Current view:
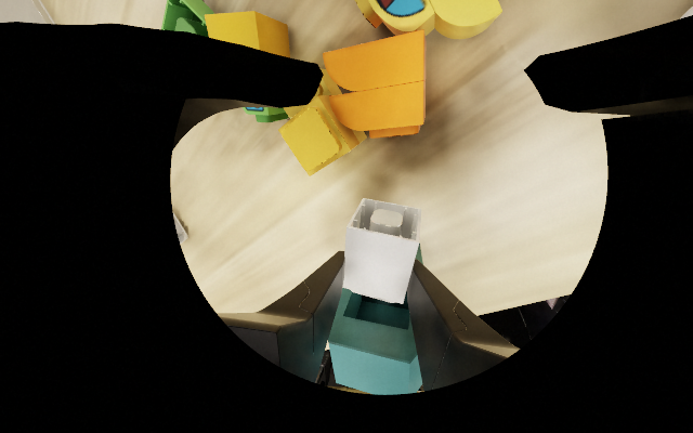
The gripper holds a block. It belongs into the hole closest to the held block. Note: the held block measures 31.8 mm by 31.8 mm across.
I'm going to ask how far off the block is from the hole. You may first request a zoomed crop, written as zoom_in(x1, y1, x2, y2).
zoom_in(260, 180, 470, 390)
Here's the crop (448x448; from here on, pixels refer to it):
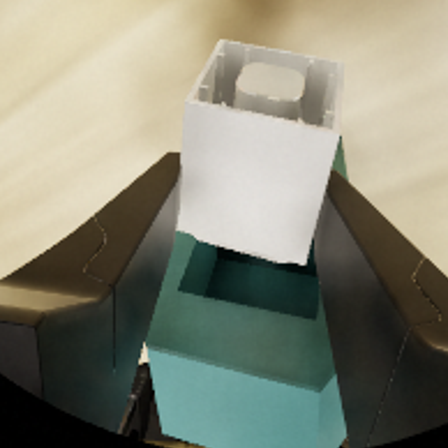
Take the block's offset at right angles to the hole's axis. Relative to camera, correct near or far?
Near
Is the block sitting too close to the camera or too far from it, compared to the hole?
Too far
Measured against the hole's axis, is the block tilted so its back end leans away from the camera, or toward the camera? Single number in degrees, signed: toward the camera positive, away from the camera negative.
3
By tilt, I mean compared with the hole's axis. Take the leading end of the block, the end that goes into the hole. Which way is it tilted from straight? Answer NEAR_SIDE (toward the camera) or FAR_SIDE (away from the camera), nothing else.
FAR_SIDE
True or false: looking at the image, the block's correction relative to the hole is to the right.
True
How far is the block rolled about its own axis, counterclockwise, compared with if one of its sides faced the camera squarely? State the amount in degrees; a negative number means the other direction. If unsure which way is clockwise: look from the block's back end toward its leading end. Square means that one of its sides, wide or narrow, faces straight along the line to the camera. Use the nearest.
-4
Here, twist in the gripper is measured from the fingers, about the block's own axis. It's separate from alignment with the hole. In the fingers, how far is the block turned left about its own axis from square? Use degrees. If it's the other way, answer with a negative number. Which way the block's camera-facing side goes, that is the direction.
10
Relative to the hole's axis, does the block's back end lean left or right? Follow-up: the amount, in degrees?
Right, 8°
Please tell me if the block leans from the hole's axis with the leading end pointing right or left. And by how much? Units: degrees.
Left, 8°
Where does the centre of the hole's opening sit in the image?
[256, 251]
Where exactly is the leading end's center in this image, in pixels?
[248, 215]
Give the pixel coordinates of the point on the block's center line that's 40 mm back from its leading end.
[269, 91]
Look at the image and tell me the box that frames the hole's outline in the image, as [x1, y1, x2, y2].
[176, 200, 327, 320]
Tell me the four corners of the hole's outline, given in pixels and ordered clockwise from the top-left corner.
[212, 200], [327, 217], [316, 320], [176, 291]
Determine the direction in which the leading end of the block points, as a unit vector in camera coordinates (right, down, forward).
[-0.05, 0.86, 0.51]
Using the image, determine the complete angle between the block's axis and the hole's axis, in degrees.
9°
